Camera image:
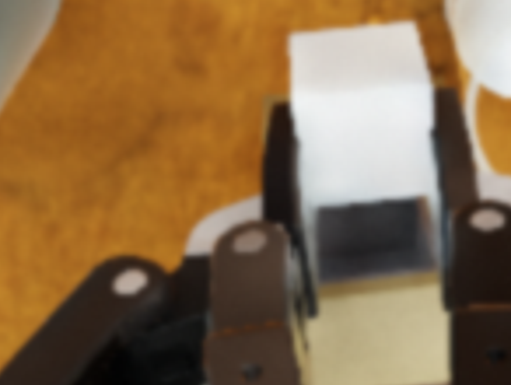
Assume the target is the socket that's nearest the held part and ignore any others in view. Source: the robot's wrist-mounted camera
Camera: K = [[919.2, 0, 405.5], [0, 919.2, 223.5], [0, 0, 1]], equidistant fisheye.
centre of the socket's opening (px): (364, 236)
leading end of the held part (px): (365, 164)
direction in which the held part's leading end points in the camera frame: [0.04, 0.77, 0.64]
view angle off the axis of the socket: 54°
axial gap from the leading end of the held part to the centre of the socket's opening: 20.2 mm
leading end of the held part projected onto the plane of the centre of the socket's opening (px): (372, 246)

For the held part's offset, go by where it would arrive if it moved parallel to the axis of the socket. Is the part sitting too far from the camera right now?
No

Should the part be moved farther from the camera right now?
Yes

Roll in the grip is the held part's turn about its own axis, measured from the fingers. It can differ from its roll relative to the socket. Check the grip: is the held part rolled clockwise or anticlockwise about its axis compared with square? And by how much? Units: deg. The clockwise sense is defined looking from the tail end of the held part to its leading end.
anticlockwise, 2°

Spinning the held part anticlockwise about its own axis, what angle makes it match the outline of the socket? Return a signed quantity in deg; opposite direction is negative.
1

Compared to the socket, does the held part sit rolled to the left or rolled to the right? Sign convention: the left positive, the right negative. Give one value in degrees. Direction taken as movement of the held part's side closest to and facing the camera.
1
